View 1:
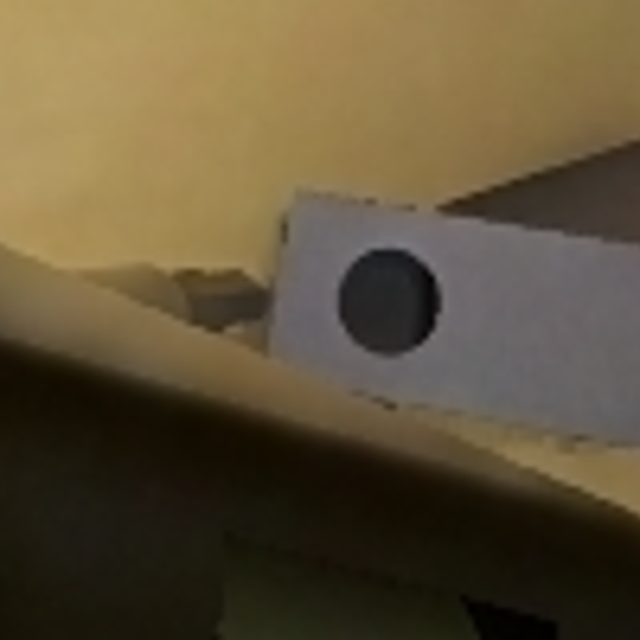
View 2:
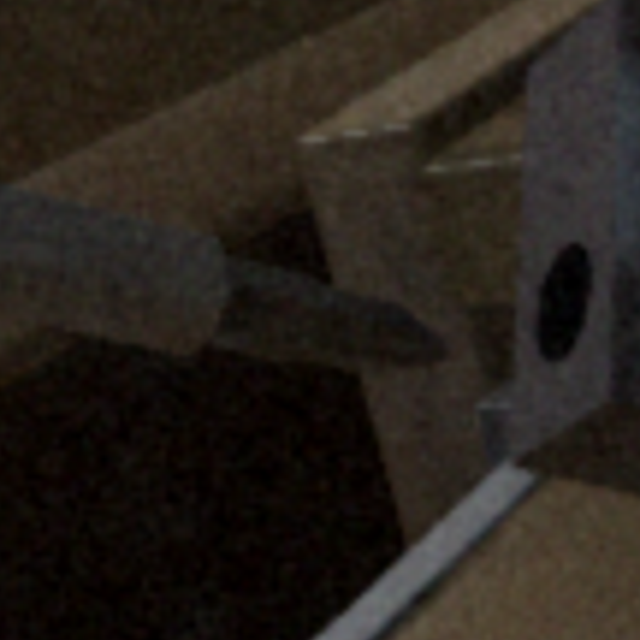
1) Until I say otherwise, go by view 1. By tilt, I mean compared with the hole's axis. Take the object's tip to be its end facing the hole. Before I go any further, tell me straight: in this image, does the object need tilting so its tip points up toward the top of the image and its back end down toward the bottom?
No
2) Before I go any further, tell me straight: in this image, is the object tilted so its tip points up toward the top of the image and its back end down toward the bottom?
Yes
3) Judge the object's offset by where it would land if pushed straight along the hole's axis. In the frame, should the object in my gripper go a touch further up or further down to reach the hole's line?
up
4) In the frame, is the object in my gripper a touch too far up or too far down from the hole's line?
down
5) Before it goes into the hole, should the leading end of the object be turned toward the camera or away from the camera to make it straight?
away
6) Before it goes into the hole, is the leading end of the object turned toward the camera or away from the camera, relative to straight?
toward
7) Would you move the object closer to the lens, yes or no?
Yes
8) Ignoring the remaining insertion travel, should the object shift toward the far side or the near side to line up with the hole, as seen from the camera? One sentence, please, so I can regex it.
It should shift toward the near side.
